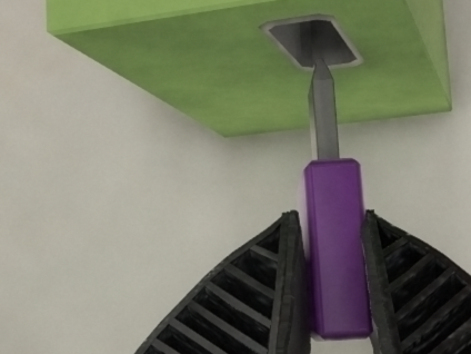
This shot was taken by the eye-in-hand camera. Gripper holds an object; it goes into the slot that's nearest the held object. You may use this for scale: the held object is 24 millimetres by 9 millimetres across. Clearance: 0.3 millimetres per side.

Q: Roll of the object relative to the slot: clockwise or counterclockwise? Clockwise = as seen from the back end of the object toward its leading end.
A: Clockwise
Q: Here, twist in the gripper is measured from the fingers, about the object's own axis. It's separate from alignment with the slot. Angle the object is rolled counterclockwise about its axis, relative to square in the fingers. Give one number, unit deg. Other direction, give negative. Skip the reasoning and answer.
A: -7
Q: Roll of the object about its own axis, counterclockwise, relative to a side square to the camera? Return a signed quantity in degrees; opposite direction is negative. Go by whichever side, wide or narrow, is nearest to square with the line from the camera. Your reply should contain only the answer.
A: -5
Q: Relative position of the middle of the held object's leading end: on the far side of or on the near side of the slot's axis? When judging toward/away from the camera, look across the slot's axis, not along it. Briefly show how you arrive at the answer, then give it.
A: Leading end at (318, 64), slot at (315, 45)
Gap along the axis ≈ 1.6 mm
Pushed straight in, it lands at (318, 55)
Its miss has a component of 10.0 px to the far side
Scale that way ≈ 1.8 px/mm
Offset = 10.0 / 1.8 = 5.6 mm
Answer: Far side
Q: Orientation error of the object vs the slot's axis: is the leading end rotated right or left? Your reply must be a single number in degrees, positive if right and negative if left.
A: 0
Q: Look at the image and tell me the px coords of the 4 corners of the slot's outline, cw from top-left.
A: (265, 27), (328, 17), (359, 61), (304, 68)
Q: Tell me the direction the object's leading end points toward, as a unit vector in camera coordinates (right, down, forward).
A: [-0.06, -0.98, 0.17]
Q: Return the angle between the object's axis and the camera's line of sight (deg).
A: 74°
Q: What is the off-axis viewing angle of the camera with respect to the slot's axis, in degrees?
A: 73°
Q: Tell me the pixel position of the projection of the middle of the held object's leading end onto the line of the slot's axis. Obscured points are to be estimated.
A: (315, 54)
